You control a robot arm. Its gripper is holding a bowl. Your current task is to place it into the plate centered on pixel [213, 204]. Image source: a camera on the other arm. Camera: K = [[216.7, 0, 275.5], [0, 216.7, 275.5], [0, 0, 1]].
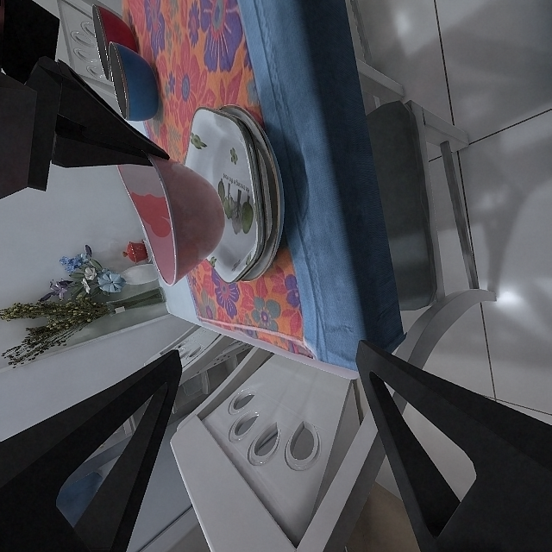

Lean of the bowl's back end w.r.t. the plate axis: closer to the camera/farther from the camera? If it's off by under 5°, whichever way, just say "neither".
neither
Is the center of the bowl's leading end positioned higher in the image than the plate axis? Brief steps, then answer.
Leading end at (211, 214), plate at (213, 204)
Gap along the axis ≈ 3.6 mm
Pushed straight in, it lands at (214, 214)
Its miss has a component of 9.5 px down in the image
Scale that way ≈ 0.85 px/mm
Offset = 9.5 / 0.85 = 11.2 mm
Answer: no
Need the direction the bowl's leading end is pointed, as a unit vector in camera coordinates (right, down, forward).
[0.77, -0.25, 0.59]
